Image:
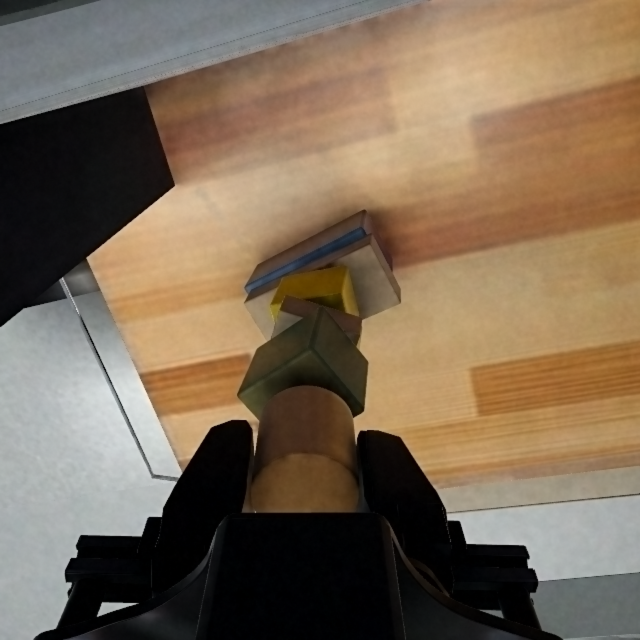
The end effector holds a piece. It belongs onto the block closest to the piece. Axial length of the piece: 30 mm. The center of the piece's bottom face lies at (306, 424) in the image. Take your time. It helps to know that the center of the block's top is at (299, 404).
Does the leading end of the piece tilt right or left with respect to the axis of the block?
left
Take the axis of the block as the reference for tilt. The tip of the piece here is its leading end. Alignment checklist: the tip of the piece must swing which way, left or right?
right
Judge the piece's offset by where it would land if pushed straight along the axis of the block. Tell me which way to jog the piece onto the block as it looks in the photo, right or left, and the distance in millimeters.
Left, 3.4 millimeters
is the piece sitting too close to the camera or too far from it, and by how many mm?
too far from the camera, 1.6 mm
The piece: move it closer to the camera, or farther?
Closer
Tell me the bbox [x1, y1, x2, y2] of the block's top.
[234, 347, 366, 456]
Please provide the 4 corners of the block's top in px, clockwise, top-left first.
(234, 396), (310, 347), (366, 412), (289, 456)
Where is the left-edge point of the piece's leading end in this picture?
(260, 416)
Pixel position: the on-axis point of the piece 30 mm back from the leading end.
(305, 495)
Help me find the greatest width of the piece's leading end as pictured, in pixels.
94 px
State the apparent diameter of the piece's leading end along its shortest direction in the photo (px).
77 px
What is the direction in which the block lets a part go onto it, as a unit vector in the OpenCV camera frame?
[0.11, -0.43, 0.89]
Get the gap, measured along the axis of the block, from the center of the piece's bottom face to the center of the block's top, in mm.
7.0 mm
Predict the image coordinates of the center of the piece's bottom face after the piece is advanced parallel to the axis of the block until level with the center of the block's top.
(309, 411)
